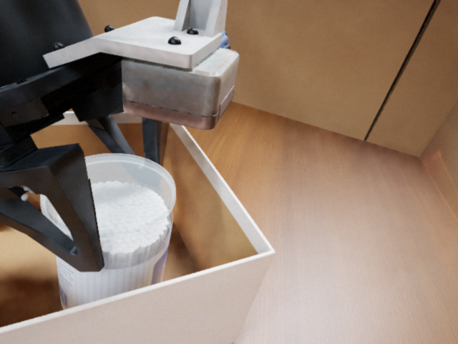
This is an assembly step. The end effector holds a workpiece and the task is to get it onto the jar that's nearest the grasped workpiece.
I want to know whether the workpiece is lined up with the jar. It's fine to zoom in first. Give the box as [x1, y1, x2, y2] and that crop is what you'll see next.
[0, 140, 200, 340]
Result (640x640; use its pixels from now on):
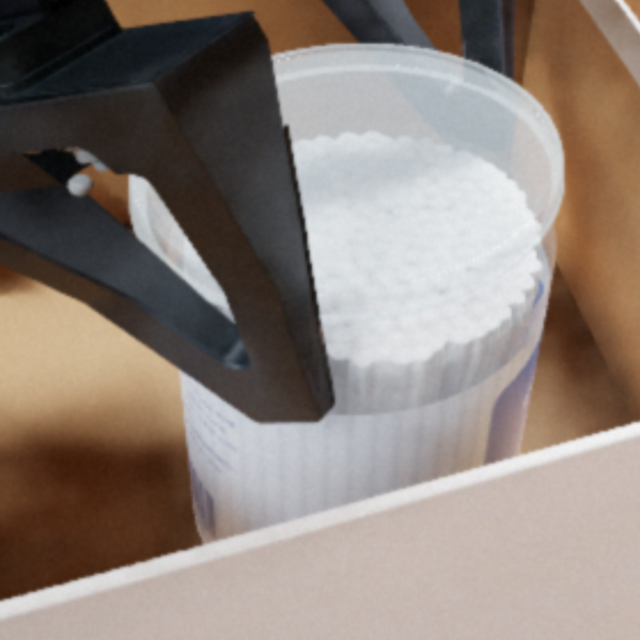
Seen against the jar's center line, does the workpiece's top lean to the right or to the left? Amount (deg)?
Left, 4°
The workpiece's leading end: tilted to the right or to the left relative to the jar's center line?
Right
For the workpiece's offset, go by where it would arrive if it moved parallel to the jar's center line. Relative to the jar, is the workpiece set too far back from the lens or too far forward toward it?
Too far back from the lens, 1.4 mm.
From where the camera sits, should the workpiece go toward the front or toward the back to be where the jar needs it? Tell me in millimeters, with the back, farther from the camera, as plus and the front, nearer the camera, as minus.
-1.4 mm
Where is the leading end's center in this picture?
(360, 175)
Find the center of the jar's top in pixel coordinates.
(373, 233)
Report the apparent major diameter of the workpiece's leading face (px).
435 px
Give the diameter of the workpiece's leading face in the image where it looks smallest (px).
258 px
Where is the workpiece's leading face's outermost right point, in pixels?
(562, 168)
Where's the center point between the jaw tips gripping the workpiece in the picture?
(404, 251)
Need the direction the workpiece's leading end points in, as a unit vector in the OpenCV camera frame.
[-0.15, 0.82, 0.56]
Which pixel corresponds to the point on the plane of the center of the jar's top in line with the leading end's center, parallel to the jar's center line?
(358, 228)
